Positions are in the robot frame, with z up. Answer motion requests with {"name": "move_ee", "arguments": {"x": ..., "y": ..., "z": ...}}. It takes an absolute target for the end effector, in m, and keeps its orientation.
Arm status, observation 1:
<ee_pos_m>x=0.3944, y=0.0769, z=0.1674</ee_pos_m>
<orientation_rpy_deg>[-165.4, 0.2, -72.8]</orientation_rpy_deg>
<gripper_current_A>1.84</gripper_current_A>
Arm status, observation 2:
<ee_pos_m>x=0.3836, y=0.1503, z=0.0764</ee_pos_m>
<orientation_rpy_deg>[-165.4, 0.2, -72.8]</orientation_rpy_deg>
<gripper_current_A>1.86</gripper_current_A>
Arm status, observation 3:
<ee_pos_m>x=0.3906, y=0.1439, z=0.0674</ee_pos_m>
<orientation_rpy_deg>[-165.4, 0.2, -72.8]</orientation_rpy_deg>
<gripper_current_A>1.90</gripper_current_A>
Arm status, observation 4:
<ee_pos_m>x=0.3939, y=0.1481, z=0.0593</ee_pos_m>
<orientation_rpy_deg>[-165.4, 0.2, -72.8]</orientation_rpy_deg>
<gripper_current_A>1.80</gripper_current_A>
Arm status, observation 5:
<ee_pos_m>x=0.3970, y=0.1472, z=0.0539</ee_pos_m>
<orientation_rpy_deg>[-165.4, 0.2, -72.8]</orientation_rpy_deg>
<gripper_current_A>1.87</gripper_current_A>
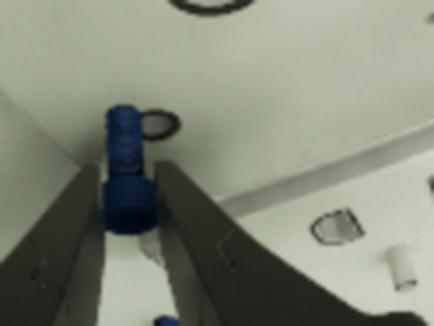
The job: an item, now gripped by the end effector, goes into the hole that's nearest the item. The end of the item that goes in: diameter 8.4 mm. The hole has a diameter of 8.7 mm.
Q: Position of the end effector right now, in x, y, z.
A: x=0.3970, y=0.1472, z=0.0539
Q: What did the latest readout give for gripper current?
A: 1.87 A
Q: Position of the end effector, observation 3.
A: x=0.3906, y=0.1439, z=0.0674
